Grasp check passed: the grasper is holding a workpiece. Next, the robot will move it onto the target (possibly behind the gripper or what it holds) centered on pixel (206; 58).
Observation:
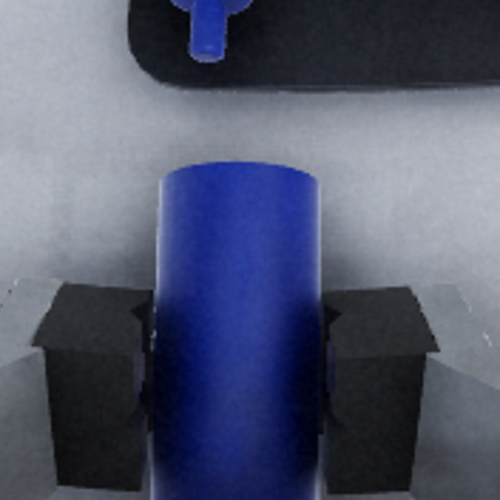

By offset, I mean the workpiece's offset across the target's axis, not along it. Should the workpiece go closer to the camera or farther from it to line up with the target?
Closer
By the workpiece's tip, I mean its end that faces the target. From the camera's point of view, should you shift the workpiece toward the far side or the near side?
The near side
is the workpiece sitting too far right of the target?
yes
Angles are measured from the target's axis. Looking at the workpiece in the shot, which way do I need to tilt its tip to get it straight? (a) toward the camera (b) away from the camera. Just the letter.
a
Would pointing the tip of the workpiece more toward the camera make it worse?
No
